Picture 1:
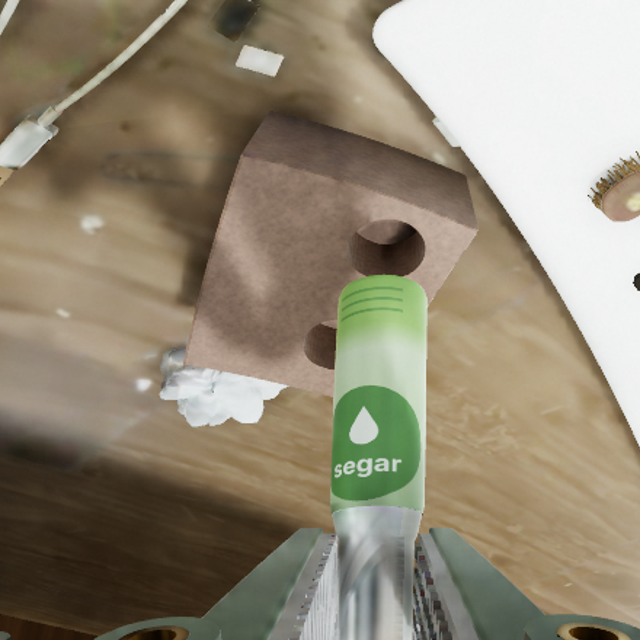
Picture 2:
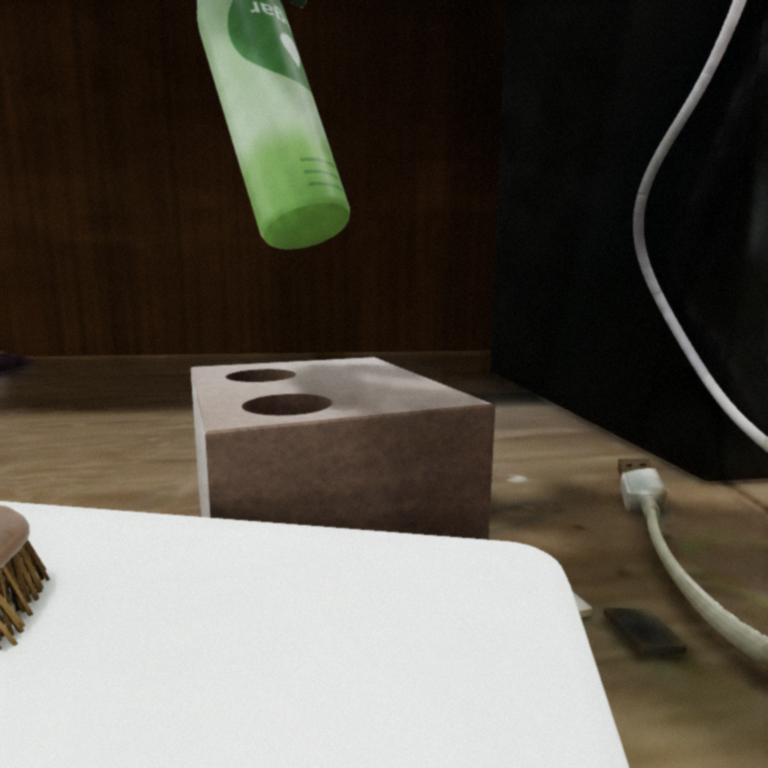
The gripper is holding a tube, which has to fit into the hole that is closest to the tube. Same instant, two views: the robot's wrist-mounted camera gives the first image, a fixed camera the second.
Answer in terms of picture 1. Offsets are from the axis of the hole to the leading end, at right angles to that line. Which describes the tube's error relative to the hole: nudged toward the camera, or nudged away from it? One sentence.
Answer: It's nudged toward the camera.
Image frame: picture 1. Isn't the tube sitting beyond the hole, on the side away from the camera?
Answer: No
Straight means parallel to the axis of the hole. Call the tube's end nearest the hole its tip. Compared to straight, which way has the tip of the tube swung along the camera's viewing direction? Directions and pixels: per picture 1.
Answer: Toward the camera
